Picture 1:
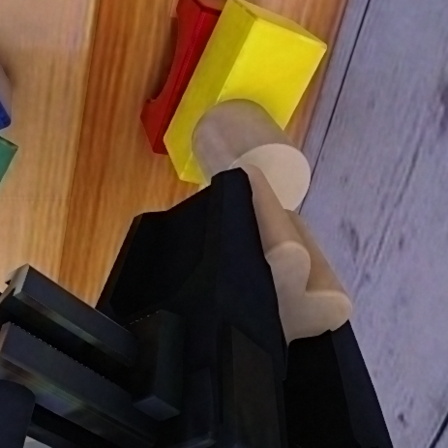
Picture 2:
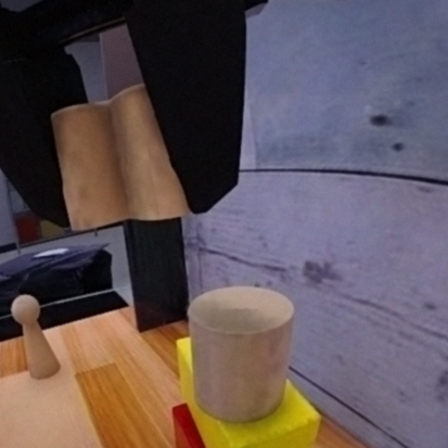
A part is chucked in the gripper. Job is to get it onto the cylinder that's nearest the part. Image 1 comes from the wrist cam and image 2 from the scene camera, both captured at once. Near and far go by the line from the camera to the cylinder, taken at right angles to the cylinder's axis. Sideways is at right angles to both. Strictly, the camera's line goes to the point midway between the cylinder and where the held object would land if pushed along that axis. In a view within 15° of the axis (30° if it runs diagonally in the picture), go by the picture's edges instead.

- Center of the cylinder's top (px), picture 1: (265, 187)
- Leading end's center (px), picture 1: (233, 229)
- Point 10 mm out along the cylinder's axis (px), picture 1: (280, 209)
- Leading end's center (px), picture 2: (142, 211)
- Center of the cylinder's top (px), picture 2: (241, 305)
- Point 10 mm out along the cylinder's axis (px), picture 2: (240, 269)
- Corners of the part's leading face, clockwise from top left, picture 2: (64, 233), (115, 208), (207, 196), (187, 217)
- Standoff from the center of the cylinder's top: 2.7 cm
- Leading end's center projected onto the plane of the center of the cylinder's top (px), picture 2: (156, 318)
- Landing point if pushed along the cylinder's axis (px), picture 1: (200, 163)
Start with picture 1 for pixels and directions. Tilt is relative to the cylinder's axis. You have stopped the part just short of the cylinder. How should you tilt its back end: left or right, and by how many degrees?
Right, 3°
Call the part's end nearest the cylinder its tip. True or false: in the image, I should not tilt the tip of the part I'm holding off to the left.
False
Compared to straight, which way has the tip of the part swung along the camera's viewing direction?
Away from the camera
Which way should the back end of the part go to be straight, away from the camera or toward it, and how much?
Away from the camera, 2 degrees.
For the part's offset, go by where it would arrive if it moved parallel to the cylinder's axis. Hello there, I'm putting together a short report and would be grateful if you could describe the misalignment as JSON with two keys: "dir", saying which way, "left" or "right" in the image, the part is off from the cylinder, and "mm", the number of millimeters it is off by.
{"dir": "left", "mm": 12}
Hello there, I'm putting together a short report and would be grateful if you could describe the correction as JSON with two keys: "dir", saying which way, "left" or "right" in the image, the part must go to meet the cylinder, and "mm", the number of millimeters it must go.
{"dir": "right", "mm": 12}
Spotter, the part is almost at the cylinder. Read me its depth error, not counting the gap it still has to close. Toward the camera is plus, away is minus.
+19 mm
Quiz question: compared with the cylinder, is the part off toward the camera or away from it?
Toward it
